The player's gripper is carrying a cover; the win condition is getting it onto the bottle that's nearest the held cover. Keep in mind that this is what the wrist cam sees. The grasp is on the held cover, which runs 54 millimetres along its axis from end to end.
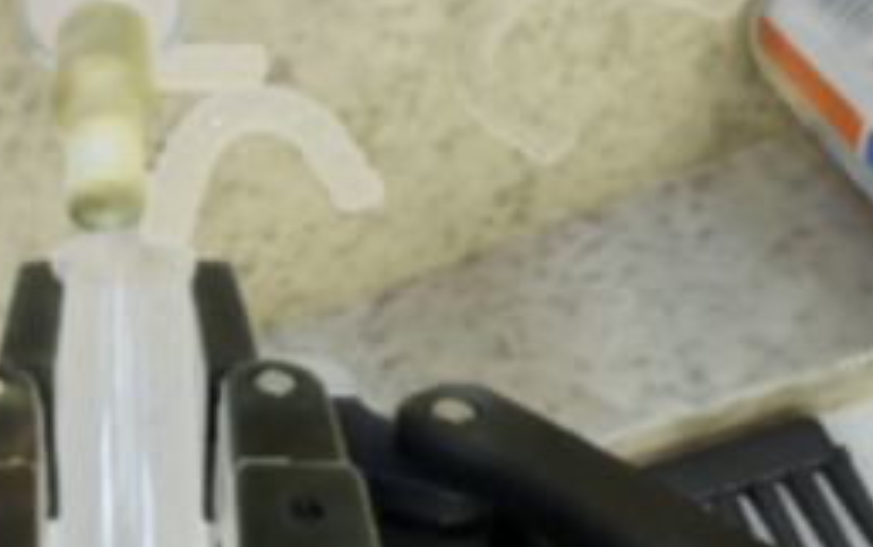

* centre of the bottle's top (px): [106, 208]
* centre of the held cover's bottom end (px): [122, 258]
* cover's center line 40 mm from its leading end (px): [128, 537]
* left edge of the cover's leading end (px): [50, 259]
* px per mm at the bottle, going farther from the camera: 5.3
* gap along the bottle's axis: 5 mm
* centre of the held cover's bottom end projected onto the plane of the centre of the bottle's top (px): [122, 236]
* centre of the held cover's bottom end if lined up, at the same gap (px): [106, 230]

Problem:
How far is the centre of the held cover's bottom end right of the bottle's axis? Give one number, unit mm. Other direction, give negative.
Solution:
2

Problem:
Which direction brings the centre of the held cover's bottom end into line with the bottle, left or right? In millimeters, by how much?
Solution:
left, 2 mm

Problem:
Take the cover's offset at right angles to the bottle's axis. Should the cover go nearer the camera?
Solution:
Yes

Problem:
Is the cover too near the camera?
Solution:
No

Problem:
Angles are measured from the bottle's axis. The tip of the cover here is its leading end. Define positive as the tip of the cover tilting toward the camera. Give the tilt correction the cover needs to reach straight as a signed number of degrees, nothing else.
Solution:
-25

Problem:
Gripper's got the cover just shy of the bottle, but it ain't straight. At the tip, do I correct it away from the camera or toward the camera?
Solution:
Away
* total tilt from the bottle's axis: 25°
